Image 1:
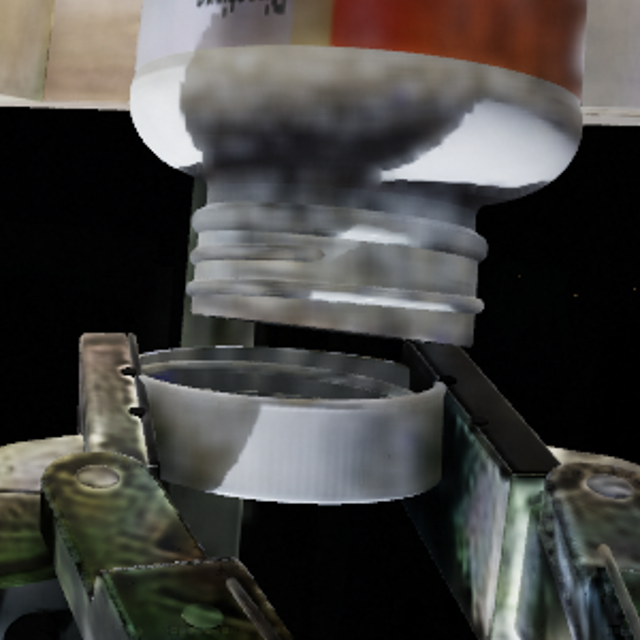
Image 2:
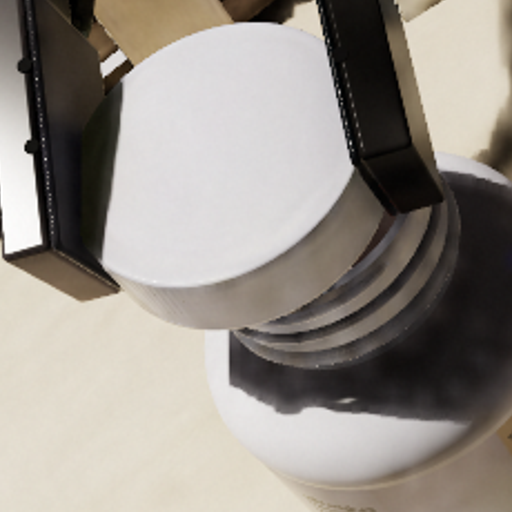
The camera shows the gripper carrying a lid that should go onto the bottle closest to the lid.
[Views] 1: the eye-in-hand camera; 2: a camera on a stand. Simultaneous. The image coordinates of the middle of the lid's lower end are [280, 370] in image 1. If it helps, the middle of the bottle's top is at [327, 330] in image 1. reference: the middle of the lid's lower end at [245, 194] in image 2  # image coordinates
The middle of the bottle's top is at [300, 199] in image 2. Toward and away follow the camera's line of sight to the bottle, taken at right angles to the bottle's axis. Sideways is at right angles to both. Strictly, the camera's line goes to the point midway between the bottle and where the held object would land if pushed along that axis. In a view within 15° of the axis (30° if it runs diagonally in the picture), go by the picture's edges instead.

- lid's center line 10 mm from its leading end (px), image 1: [278, 449]
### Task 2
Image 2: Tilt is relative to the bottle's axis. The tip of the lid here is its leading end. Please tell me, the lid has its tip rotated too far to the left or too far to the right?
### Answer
Too far to the left.
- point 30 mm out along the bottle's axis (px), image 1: [307, 574]
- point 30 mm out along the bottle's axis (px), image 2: [192, 49]
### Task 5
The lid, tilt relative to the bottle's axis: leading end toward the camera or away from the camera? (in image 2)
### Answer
away
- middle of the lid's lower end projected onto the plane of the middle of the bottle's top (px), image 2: [265, 219]
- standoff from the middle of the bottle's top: 5.8 mm
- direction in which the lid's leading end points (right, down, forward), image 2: [0.28, 0.54, 0.80]
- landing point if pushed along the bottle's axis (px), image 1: [284, 325]
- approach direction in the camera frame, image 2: [0.38, 0.60, 0.70]
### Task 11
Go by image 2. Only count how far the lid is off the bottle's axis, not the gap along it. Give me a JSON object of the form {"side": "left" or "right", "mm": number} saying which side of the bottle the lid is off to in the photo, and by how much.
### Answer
{"side": "left", "mm": 5.3}
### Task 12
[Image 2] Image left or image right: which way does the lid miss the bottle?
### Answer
Image left
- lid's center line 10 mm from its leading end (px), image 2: [216, 151]
